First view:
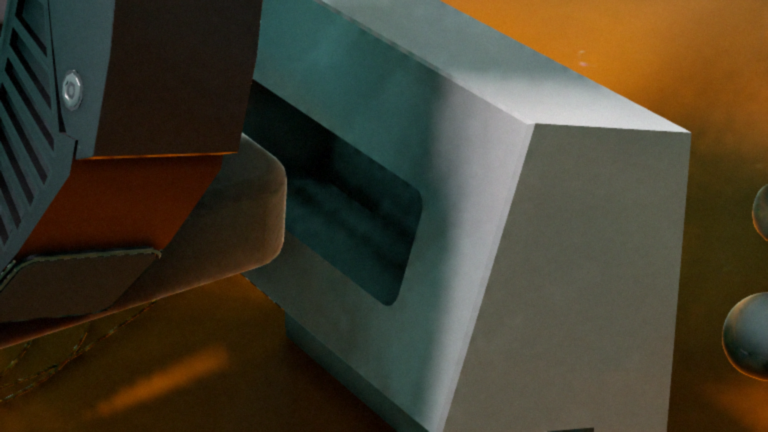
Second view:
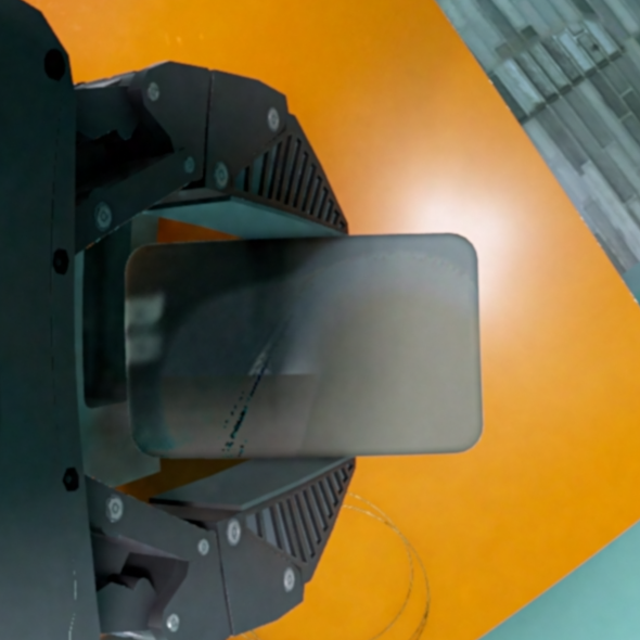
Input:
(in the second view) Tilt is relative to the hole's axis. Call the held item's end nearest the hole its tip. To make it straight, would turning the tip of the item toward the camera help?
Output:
No
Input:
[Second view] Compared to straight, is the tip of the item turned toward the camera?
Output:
Yes
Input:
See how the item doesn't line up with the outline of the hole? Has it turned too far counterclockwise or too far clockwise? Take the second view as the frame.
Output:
clockwise
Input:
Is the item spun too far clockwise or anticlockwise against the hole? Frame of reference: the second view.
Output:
clockwise
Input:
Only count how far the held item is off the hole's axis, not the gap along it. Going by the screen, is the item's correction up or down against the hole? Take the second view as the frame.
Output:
The correction is up on the screen.
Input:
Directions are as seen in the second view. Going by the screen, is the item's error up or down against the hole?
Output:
The error is down on the screen.
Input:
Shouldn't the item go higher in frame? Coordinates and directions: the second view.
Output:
Yes
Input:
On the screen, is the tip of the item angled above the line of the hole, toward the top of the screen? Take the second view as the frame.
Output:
No
